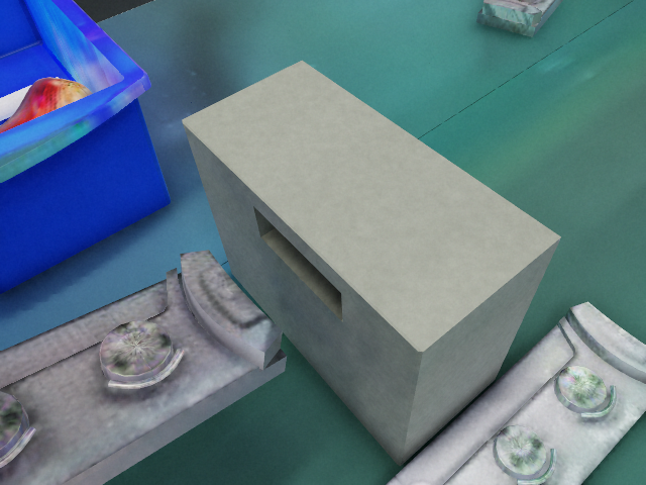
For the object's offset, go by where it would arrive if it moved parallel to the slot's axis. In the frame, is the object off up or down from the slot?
down
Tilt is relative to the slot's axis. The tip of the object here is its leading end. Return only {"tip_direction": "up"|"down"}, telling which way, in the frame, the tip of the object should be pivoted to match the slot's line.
{"tip_direction": "up"}
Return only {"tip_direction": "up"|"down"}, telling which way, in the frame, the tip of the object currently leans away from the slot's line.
{"tip_direction": "down"}
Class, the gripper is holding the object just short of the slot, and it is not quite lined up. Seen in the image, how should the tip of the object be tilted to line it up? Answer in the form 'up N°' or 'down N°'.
up 6°
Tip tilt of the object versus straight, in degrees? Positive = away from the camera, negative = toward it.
+13°
